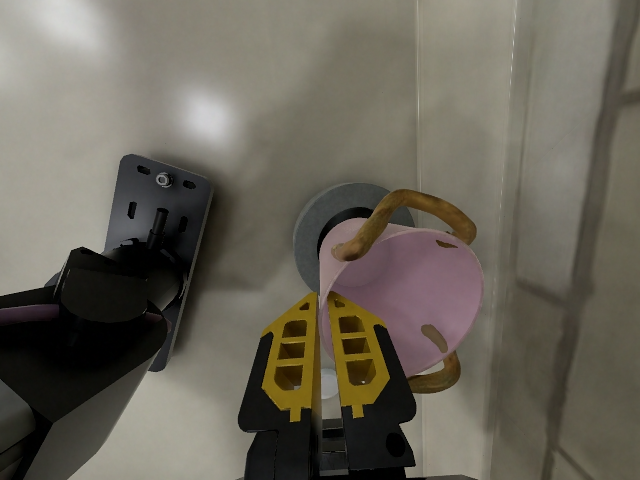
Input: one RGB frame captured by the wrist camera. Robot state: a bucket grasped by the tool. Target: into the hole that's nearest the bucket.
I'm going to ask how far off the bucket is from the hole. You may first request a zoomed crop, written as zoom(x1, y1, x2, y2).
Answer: zoom(300, 170, 510, 380)
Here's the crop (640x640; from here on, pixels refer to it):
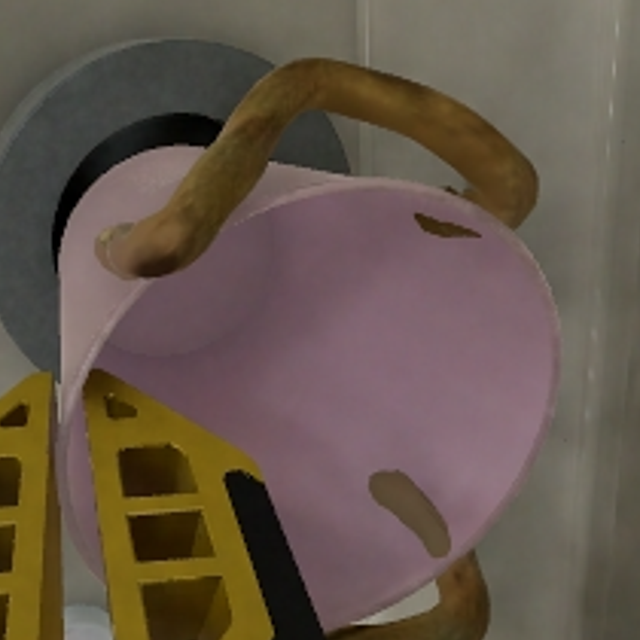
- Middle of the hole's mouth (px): (174,237)
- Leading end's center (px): (170,256)
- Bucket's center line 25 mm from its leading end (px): (199,290)
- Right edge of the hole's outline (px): (292,232)
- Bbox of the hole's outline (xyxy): [51, 113, 291, 352]
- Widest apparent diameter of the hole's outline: 249 px
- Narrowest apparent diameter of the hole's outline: 229 px
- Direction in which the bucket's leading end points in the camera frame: [-0.17, -0.32, 0.93]
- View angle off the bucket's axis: 29°
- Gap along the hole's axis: 5.8 mm
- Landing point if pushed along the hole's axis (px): (165,250)
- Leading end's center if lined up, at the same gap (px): (180,242)

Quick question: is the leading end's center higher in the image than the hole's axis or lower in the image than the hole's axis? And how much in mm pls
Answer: 4.2 mm lower

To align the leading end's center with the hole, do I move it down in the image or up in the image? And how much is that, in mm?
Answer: 4.2 mm up

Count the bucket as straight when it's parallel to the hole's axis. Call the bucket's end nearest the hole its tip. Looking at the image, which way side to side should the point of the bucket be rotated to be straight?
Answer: Right

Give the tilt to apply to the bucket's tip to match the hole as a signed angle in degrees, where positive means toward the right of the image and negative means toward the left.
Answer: +2°

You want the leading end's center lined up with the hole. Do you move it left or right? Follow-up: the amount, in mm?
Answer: 2.9 mm right

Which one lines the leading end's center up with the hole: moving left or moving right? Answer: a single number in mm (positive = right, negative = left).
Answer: 2.9
